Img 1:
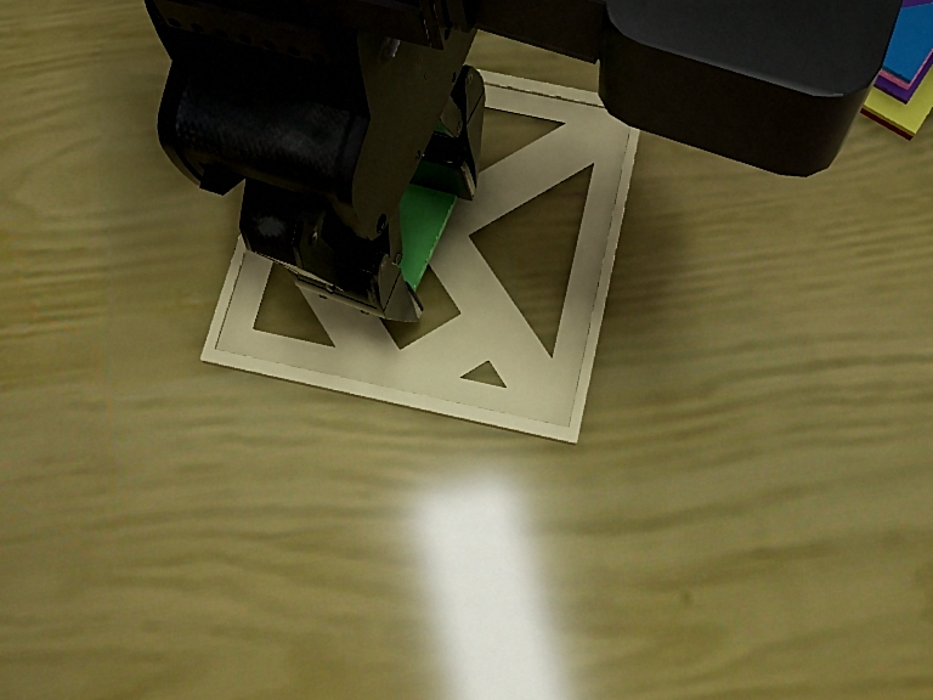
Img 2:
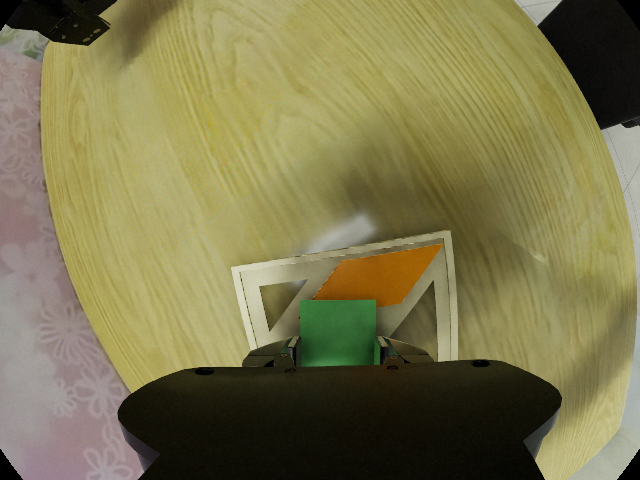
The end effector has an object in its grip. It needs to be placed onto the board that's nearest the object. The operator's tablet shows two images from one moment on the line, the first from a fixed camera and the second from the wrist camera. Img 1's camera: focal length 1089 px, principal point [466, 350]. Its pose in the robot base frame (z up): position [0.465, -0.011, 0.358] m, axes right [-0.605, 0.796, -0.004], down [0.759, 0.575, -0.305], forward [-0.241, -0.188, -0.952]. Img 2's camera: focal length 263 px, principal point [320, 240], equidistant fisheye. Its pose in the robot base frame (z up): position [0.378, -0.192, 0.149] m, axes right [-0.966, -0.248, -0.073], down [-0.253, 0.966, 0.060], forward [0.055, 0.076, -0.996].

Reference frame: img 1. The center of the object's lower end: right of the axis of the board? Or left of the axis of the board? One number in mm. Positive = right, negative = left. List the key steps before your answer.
Leading end at [378, 233], board at [431, 227]
Gap along the axis ≈ 6.7 mm
Pushed straight on, it lands at [380, 241]
Its miss has a component of 52.5 px left
Scale that way ≈ 2.82 px/mm
Offset = 52.5 / 2.82 = 18.6 mm
So: -18.6
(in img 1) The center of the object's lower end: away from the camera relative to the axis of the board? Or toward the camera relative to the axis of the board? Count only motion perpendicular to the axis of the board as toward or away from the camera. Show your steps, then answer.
Img 1: leading end at [378, 233], board at [431, 227]
Img 2: leading end at [338, 336], board at [356, 353]
Let g be the gap along the axis, d the offset away from img 1's camera, and s the offset to the right in img 1
s ≈ -18.6 mm
In img 1 it looks -0.5 mm out along the axis: 0.41 g + 0.91 d + 0.05 s = -0.5
In img 2 it looks -11.1 mm out along the axis: 0.47 g - 0.34 d + 0.81 s = -11.1
Solving: g = 6.6 mm, d = -2.5 mm
So: toward
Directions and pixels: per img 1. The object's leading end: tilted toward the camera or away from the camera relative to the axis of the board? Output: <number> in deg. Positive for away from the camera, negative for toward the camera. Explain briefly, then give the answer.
Leading end at [378, 233]
10 mm back along its center line: [371, 219]
If it were straight, that would be at [376, 221]
The difference has a component of 3.0 px away from the camera
At about 2.69 px/mm, that's 3.0 / 2.69 = 1.1 mm
Its back end leans asin(1.1 / 10) = 6° that way, so its leading end points toward the camera
So: -6
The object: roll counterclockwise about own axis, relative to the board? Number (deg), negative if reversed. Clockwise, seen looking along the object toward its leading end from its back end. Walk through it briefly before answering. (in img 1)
Across its leading end, its midline runs from [353, 286] to [403, 182]
Matched to the board, that would run from [362, 288] to [394, 180]
So it's rolled about 9° clockwise
So: -9
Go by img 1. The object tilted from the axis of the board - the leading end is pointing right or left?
right
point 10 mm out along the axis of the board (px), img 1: [430, 216]
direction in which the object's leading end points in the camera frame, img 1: [0.18, 0.38, 0.91]
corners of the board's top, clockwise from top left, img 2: [239, 271], [443, 237], [448, 406], [283, 430]
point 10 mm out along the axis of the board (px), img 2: [357, 361]
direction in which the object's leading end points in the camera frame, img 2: [0.06, 0.14, 0.99]
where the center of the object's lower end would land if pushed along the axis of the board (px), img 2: [338, 332]
